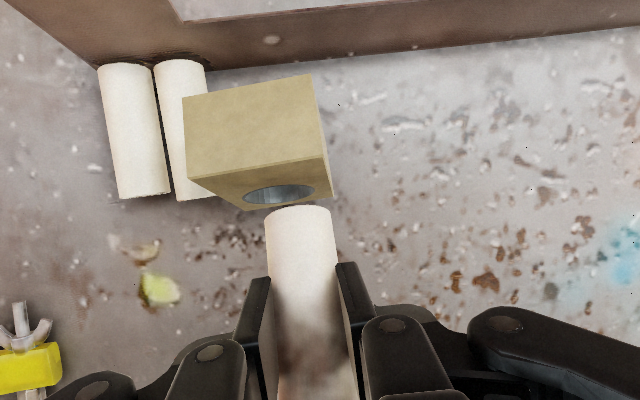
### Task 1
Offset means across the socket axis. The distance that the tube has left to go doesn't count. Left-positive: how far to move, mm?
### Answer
5.6 mm

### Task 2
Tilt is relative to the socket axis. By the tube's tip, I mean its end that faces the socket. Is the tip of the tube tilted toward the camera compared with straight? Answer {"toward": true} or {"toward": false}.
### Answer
{"toward": false}

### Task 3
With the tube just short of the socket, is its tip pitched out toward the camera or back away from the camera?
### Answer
Back away from the camera

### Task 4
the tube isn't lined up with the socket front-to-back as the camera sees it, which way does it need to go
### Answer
back, away from the camera

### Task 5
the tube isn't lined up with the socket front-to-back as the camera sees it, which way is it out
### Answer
forward, toward the camera

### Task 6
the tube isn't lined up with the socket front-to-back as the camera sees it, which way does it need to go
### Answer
back, away from the camera
